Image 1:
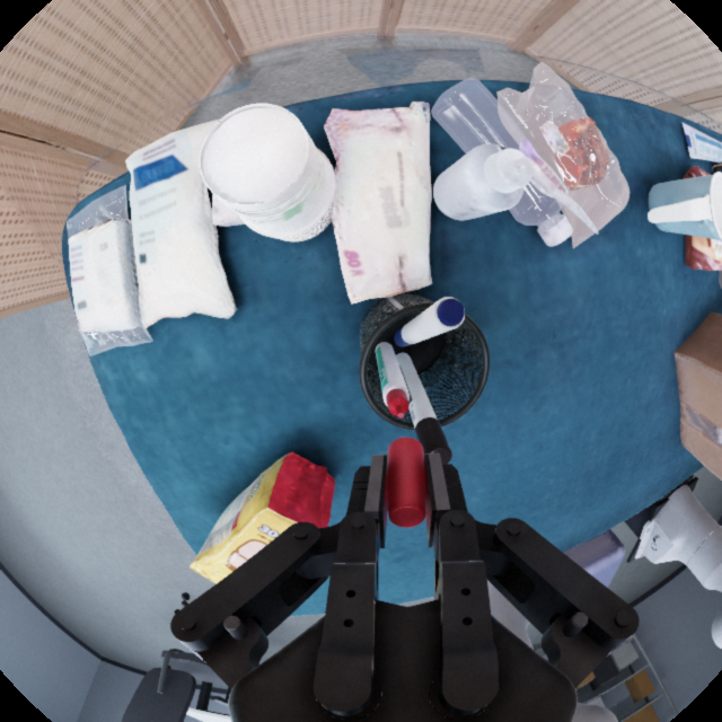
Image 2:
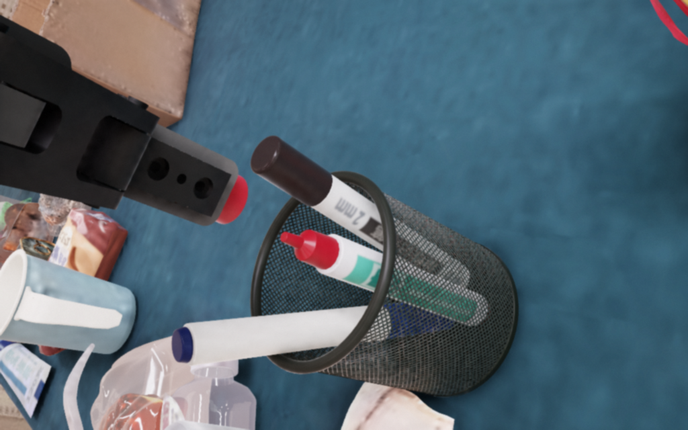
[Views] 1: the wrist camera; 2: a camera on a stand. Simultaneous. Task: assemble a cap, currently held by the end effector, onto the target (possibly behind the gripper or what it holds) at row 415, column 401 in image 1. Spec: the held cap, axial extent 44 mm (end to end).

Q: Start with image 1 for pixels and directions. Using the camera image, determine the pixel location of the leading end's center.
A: x=405, y=451
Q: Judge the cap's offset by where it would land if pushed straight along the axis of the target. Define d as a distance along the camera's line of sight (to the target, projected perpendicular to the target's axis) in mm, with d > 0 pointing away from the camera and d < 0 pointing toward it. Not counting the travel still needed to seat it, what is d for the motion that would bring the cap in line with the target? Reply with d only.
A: -5
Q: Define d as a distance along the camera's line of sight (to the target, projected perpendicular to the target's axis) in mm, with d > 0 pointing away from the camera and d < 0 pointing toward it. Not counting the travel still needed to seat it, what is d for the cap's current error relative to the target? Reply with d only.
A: 5
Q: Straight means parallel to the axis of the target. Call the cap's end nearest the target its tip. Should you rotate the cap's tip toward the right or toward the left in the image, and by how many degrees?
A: Toward the left, 8°
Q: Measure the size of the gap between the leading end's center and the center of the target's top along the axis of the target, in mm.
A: 28 mm
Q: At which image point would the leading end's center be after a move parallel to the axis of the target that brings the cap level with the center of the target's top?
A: x=397, y=424
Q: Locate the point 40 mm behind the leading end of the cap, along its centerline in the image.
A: x=407, y=510
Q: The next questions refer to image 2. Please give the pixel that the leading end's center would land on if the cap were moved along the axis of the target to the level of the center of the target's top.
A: x=292, y=224
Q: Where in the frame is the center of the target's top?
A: x=283, y=236
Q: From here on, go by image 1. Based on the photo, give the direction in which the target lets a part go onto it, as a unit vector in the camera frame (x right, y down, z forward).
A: [-0.05, -0.32, 0.95]
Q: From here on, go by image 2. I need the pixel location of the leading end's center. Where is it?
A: x=230, y=199
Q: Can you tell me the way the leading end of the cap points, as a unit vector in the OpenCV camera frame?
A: [0.61, 0.30, 0.73]
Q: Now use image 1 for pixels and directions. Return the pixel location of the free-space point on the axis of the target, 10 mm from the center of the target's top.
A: x=404, y=424
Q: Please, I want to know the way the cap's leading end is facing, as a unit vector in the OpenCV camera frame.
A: [0.10, -0.35, 0.93]
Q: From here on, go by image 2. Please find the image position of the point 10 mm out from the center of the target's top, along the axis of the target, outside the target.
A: x=262, y=228
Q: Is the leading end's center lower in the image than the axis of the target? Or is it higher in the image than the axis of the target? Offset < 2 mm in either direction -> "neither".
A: Higher
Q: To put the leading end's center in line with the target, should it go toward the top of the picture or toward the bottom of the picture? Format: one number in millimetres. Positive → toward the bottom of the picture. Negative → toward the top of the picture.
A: 5
